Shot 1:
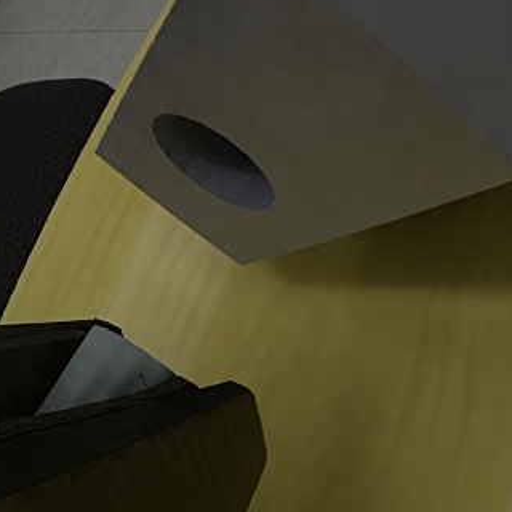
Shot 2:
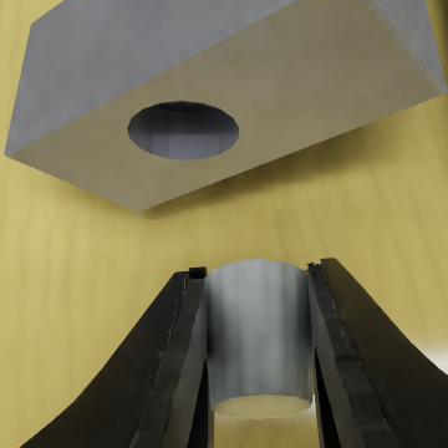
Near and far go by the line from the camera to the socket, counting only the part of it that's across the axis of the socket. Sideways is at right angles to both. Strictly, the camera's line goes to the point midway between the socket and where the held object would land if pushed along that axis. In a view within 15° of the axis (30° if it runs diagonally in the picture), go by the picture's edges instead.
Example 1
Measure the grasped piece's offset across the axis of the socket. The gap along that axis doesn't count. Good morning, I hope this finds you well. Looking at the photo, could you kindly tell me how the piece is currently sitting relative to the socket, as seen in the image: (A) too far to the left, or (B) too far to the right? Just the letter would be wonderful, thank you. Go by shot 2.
B
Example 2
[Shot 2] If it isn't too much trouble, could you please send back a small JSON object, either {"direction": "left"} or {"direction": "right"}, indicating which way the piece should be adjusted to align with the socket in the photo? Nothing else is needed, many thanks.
{"direction": "left"}
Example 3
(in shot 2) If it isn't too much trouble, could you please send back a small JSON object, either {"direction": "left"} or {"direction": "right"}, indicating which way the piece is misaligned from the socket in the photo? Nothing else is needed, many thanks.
{"direction": "right"}
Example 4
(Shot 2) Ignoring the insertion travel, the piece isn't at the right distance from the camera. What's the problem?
It's too close to the camera.
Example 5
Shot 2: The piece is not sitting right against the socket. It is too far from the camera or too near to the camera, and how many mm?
Too near to the camera, by 1.4 mm.
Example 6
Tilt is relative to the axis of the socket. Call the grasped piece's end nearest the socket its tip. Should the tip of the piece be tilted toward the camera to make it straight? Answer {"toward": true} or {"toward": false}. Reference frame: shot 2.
{"toward": true}
